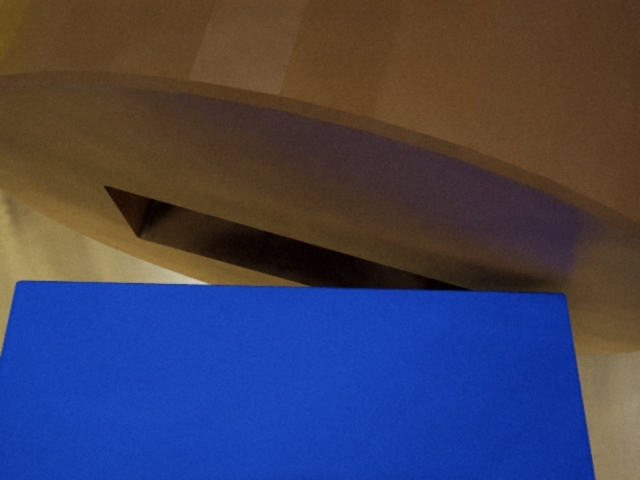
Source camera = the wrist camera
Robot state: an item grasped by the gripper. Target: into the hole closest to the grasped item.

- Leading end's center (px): [295, 320]
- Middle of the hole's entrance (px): [313, 269]
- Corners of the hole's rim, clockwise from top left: [102, 184], [541, 309], [457, 327], [137, 238]
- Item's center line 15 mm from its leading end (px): [292, 434]
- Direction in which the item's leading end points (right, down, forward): [0.00, -0.93, 0.38]
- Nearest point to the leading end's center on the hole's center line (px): [297, 330]
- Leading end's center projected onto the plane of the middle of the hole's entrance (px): [314, 249]

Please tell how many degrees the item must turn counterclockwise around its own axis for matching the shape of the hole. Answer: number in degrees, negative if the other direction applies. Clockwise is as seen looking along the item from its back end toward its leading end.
-6

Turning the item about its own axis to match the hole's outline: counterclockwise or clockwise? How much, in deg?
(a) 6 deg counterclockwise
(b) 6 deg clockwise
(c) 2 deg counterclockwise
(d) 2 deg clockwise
b

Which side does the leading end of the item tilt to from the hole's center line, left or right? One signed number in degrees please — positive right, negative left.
-13

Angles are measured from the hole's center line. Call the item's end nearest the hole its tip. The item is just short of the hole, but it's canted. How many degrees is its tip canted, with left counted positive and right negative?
+13°

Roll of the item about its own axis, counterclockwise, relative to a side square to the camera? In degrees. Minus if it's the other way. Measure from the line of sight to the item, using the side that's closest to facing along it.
-1

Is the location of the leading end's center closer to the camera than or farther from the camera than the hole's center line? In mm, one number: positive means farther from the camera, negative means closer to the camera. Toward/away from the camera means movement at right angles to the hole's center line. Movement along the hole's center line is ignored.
-14

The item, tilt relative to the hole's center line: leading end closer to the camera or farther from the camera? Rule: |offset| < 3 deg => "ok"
Farther
